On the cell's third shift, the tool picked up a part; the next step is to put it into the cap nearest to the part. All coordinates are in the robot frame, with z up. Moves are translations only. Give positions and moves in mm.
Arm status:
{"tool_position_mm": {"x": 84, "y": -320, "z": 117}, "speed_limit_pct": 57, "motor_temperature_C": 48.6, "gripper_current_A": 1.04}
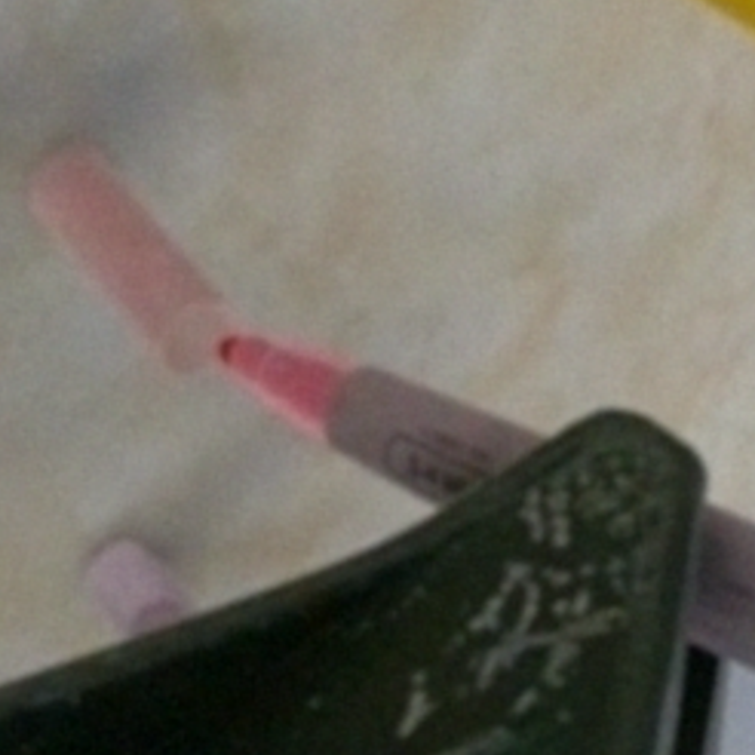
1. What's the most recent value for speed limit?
57%

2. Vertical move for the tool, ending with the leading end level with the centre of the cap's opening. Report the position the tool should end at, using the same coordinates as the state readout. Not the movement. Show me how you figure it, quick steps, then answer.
Now at {"x": 84, "y": -320, "z": 117}
Move by {"x": 0, "y": 0, "z": -6}
x: 84 + 0 = 84
y: -320 + 0 = -320
z: 117 - 6 = 111
Answer: {"x": 84, "y": -320, "z": 111}
